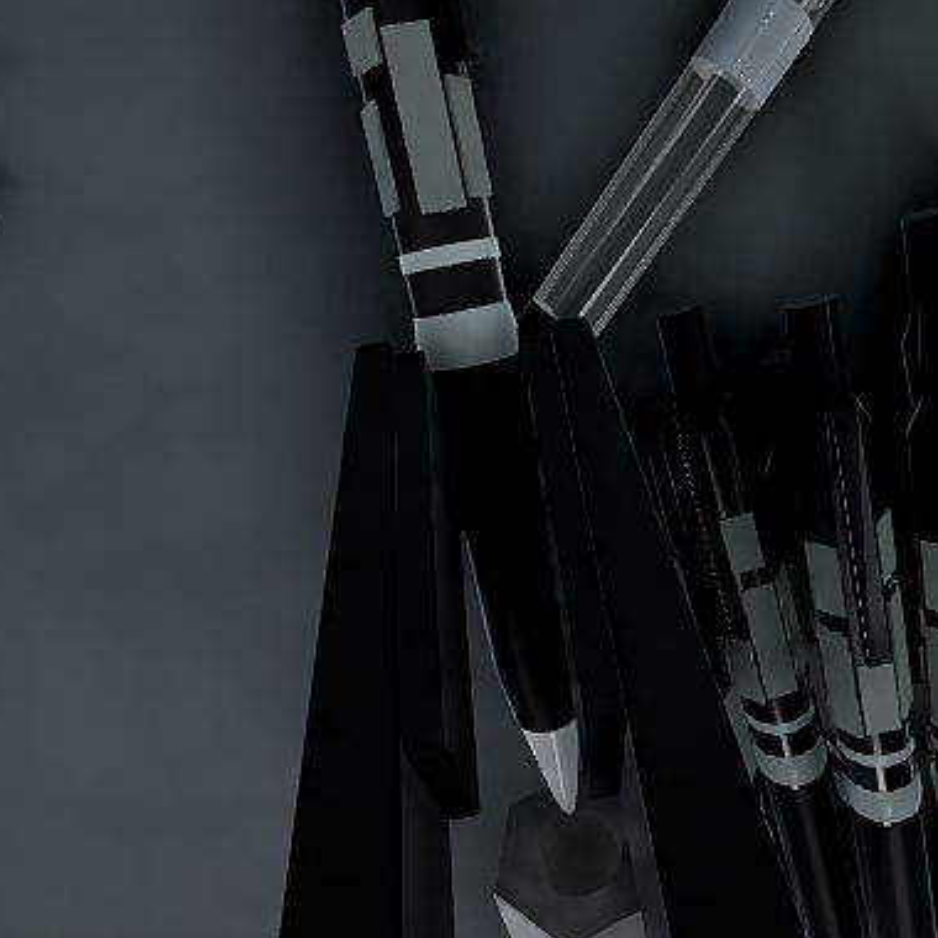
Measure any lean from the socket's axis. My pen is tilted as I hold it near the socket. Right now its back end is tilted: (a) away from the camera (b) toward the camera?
a

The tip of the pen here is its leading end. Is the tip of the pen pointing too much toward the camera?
Yes

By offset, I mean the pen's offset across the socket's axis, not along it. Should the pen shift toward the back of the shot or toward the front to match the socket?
Toward the front
